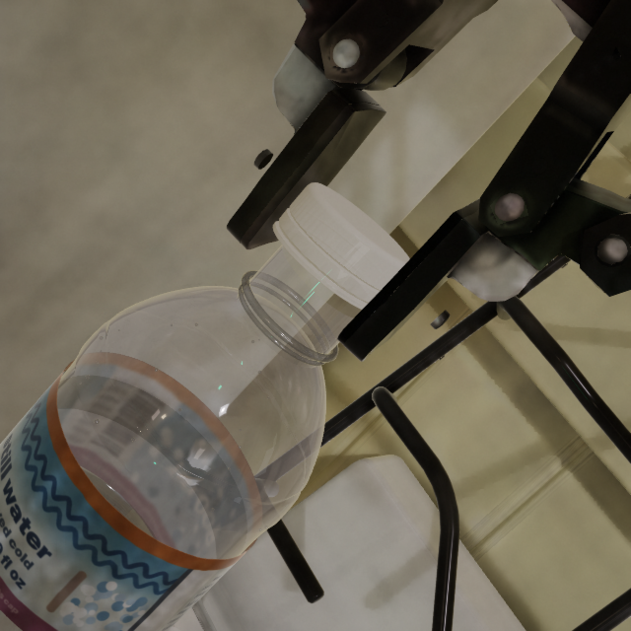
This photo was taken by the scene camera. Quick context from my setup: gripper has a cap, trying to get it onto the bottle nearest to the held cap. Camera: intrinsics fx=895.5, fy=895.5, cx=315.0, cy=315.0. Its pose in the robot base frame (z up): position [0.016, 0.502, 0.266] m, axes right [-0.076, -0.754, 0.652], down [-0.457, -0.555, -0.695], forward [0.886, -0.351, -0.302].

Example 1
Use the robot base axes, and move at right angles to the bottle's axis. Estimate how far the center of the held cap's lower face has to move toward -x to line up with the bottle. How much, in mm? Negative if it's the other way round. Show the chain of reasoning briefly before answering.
Move to the right ≈ 1.3 mm, along [-0.35, -0.94, 0.00]
Move away from the viewer ≈ 12.1 mm, along [0.94, -0.35, 0.00]
x: 1.3 × -0.35 + 12.1 × 0.94 = 10.9 mm
=> -10.9
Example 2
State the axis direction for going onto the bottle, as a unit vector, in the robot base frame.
[0.00, 0.00, -1.00]
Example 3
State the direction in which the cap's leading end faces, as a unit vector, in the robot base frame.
[-0.07, -0.03, -1.00]
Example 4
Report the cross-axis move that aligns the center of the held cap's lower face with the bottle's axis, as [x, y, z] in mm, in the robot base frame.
[10.9, -5.3, 0.0]
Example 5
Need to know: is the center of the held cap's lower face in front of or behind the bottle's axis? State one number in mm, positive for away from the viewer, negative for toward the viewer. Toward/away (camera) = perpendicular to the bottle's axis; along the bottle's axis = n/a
-12.1
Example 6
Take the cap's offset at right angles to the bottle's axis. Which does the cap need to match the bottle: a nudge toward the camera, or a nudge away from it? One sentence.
It needs a nudge away from the camera.
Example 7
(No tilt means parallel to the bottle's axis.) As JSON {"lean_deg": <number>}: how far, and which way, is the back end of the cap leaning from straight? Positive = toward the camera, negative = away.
{"lean_deg": -3}
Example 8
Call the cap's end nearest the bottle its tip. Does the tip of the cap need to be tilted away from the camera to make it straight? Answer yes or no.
yes
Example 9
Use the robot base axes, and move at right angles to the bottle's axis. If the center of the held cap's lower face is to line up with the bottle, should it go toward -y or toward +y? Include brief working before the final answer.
Move to the right ≈ 1.3 mm, along [-0.35, -0.94, 0.00]
Move away from the viewer ≈ 12.1 mm, along [0.94, -0.35, 0.00]
y: 1.3 × -0.94 + 12.1 × -0.35 = -5.5 mm
=> -y
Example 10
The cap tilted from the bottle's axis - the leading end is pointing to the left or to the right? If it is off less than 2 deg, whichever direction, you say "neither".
right
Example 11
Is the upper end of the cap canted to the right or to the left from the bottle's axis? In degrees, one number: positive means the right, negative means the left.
-3
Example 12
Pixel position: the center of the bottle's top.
(292, 312)
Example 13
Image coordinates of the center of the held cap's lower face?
(326, 267)
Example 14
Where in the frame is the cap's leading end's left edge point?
(273, 223)
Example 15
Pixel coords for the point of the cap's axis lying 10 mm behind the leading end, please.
(356, 231)
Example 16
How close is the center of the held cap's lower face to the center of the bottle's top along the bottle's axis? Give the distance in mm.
16.3 mm
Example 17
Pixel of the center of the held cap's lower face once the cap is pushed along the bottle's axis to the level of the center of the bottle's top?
(276, 321)
